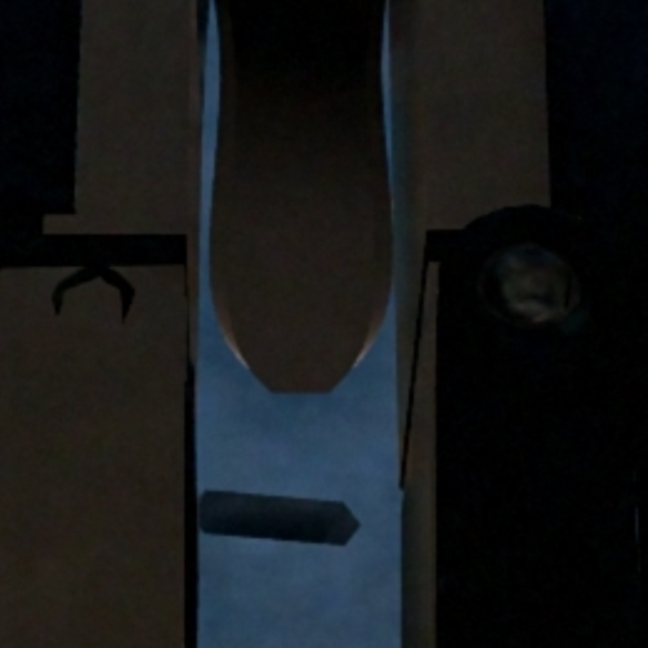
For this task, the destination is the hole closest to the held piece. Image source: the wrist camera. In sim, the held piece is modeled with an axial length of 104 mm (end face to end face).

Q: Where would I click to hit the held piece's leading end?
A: (300, 379)
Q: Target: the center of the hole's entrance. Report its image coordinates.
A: (274, 517)
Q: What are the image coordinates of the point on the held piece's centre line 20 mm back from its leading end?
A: (301, 233)
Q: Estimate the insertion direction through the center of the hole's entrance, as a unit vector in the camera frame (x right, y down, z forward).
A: [-0.25, 0.63, 0.74]
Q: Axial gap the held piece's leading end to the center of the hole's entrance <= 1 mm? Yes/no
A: no
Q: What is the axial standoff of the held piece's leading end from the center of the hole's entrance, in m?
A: 0.024
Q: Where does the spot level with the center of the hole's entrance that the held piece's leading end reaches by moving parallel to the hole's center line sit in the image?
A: (233, 540)
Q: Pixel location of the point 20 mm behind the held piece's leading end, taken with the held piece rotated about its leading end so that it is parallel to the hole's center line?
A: (365, 221)
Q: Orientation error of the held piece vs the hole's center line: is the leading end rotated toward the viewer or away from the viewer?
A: away
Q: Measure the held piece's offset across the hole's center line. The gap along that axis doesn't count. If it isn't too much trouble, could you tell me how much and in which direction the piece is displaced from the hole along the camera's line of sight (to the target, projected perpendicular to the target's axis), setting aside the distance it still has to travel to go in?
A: 3 mm toward the camera
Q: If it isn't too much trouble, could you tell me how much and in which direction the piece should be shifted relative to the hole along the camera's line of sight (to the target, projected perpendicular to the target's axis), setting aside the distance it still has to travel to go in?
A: 3 mm away from the camera
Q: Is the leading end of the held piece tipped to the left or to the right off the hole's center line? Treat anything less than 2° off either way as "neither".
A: right
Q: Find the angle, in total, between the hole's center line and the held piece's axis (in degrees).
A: 12.6
